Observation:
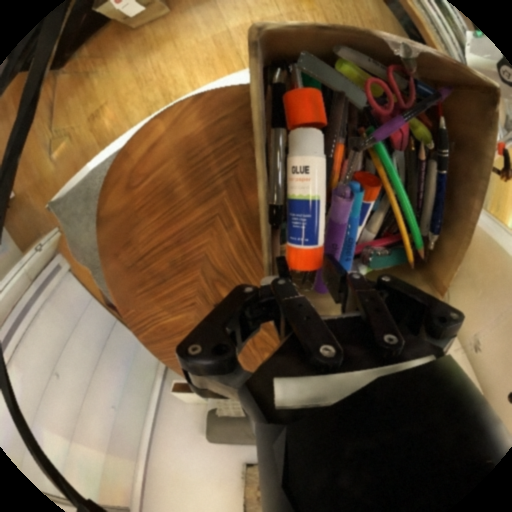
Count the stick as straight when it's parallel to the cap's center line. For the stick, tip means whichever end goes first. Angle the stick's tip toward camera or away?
toward
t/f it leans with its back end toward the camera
true
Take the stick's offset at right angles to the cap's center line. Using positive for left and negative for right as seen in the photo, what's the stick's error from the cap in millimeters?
+1.9 mm
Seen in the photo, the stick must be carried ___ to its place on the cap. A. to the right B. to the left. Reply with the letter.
A
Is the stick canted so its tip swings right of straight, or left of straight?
Right
